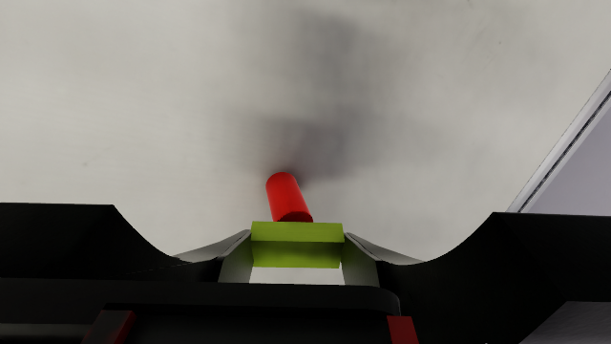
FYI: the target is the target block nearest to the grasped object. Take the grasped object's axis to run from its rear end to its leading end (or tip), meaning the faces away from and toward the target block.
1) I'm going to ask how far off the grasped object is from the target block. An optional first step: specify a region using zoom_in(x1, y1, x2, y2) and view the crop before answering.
zoom_in(220, 194, 370, 344)
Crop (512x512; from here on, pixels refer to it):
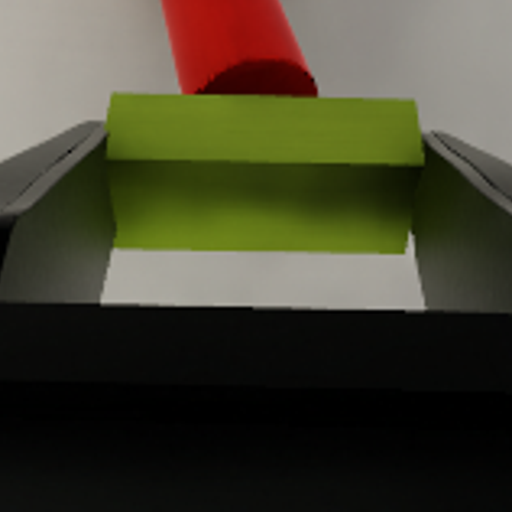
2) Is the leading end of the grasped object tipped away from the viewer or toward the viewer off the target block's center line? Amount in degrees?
Toward, 8°
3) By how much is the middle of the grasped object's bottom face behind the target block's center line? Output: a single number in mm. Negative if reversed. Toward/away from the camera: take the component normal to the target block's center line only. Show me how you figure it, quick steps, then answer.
Leading end at [262, 143], target block at [254, 112]
Gap along the axis ≈ 8.2 mm
Pushed straight on, it lands at [253, 112]
Its miss has a component of 0.7 px toward the viewer
Scale that way ≈ 4.2 px/mm
Offset = 0.7 / 4.2 = 0.2 mm
Answer: -0.2
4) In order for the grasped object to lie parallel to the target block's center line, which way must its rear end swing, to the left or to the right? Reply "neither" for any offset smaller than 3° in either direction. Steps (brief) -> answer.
Leading end at [262, 143]
10 mm back along its center line: [261, 193]
If it were straight, that would be at [276, 184]
The difference has a component of 16.6 px to the left
At about 6.14 px/mm, that's 16.6 / 6.14 = 2.7 mm
Its rear end leans asin(2.7 / 10) = 16° that way, so its leading end points to the right
Answer: Right
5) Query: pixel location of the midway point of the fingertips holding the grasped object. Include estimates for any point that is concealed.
[263, 125]
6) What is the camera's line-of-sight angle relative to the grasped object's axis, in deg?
53°
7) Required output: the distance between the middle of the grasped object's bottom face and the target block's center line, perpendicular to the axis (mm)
0.4 mm
